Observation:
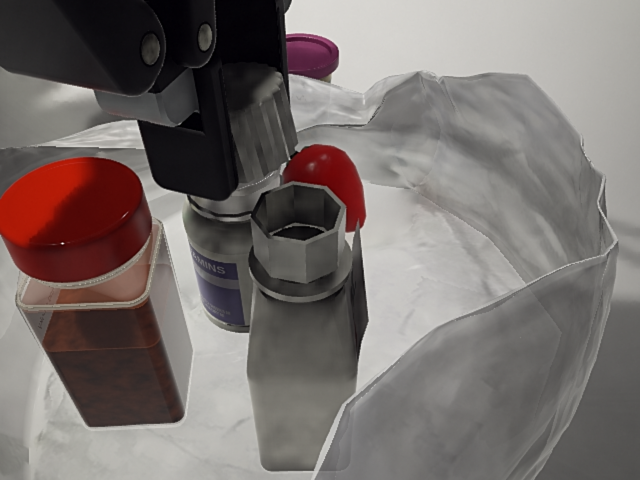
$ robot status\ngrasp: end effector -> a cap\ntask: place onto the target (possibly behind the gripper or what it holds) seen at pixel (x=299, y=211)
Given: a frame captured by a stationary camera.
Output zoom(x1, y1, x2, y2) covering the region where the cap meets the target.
zoom(100, 40, 410, 350)
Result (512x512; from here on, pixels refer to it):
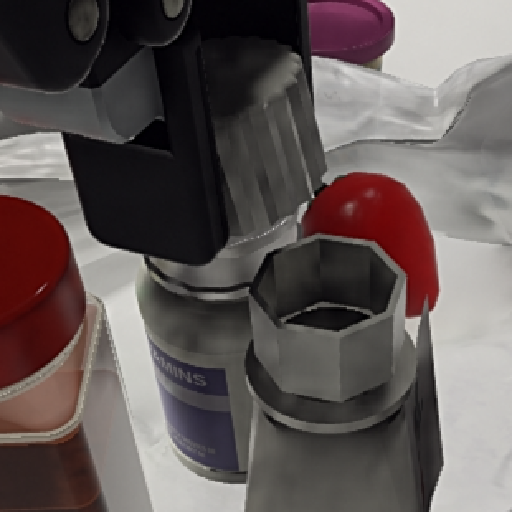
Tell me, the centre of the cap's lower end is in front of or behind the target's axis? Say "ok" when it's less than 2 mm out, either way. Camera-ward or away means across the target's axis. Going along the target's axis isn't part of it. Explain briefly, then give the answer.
Leading end at (230, 184), target at (328, 282)
Gap along the axis ≈ 16.6 mm
Pushed straight on, it lands at (239, 261)
Its miss has a component of 27.0 px away from the viewer
Scale that way ≈ 3.72 px/mm
Offset = 27.0 / 3.72 = 7.3 mm
=> Behind
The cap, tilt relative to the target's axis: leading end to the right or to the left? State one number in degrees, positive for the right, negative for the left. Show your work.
Leading end at (230, 184)
10 mm back along its center line: (213, 131)
If it were straight, that would be at (224, 133)
The difference has a component of 10.8 px to the left
At about 6.35 px/mm, that's 10.8 / 6.35 = 1.7 mm
Its top leans asin(1.7 / 10) = 10° that way, so its leading end points to the right
=> +10
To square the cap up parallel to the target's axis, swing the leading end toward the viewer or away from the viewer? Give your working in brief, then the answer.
If it were straight, the cap would be seen about 55° from end-on
It's seen about 61° from end-on
Its top leans 61 - 55 = 6° away from the viewer, so its leading end points toward the viewer
=> Away
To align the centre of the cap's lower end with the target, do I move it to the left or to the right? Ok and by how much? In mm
15.4 mm right
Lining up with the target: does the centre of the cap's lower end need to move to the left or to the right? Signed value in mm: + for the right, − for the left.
+15.4
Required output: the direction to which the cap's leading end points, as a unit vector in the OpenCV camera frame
[0.18, 0.75, 0.63]
